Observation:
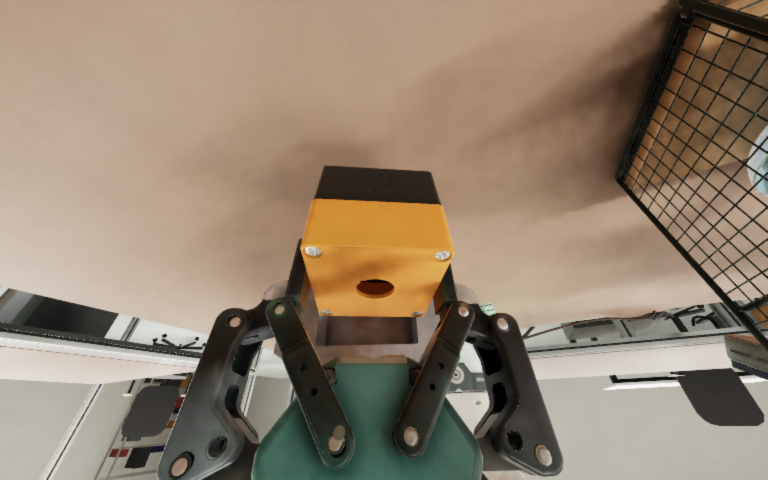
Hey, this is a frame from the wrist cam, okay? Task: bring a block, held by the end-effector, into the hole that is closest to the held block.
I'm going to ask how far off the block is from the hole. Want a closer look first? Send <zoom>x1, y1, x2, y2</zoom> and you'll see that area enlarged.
<zoom>250, 150, 510, 410</zoom>
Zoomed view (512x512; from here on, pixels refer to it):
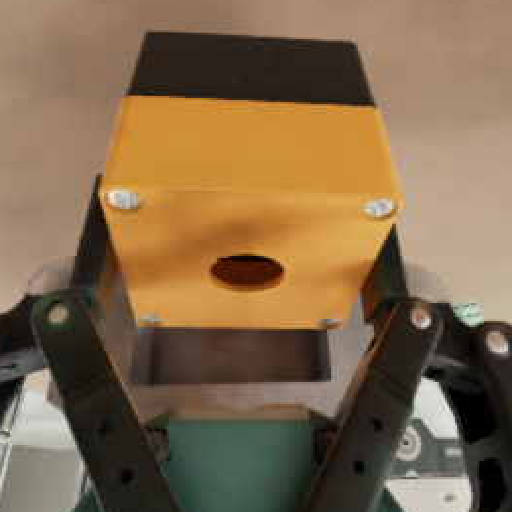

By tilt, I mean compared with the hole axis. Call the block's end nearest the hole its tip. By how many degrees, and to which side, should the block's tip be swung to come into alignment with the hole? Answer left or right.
5 degrees, right

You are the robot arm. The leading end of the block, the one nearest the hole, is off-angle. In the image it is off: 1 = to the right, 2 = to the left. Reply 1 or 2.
2

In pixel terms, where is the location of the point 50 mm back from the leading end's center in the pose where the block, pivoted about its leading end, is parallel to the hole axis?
(236, 174)

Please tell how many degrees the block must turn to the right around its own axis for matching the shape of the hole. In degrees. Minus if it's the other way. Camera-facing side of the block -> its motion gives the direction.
0

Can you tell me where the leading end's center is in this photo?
(241, 250)

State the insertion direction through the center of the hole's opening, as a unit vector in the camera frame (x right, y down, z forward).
[-0.01, 0.58, 0.81]

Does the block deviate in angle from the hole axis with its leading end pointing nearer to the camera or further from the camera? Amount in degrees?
nearer, 4 degrees

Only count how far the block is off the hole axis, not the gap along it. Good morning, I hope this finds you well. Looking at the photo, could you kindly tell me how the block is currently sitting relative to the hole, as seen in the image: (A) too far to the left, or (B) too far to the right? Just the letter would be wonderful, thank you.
B

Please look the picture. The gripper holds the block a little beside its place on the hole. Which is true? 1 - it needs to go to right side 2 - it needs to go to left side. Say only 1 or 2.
2

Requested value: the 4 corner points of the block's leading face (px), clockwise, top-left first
(160, 183), (321, 189), (339, 330), (139, 328)

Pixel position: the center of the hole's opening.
(232, 294)

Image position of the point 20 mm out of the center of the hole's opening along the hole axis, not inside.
(229, 274)

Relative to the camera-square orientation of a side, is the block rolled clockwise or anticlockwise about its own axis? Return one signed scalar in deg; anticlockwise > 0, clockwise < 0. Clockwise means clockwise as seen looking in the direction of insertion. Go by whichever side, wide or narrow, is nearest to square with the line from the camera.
4

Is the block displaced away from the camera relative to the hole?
Yes

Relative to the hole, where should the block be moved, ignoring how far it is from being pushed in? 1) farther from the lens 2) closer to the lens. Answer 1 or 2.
2

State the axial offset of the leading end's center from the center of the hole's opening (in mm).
23.7 mm

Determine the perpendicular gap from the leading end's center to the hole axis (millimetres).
9.8 mm
